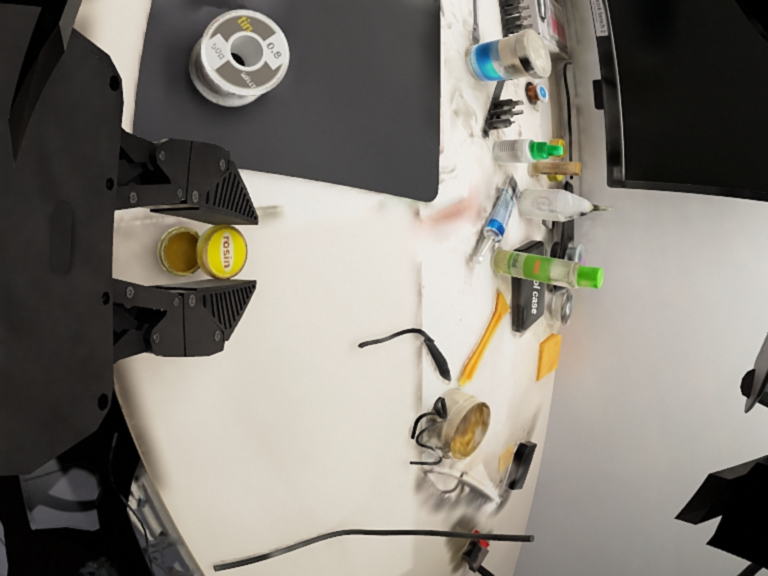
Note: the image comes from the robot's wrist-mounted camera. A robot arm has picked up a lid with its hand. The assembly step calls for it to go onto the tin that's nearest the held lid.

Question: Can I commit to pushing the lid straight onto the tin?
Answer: No. Swing the lid's rear end 15° left and 3° down in the image, pivoting on its leading end. Move the lid 1.57 cm left. Then guide it straight on.
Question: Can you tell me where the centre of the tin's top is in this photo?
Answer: (184, 252)
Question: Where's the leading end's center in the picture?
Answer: (219, 251)
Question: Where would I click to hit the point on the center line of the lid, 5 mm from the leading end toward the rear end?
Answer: (223, 251)
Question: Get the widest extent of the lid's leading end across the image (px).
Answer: 54 px
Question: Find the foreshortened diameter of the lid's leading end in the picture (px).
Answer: 44 px
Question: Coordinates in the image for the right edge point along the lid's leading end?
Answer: (240, 249)
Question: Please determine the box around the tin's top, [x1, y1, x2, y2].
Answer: [163, 229, 206, 275]
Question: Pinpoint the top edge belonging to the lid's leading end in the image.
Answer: (217, 224)
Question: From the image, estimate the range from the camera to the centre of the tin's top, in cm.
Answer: 23.8 cm
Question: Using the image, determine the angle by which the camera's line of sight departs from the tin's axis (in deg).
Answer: 13°
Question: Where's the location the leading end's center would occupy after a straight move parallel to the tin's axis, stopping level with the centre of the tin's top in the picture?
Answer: (209, 249)
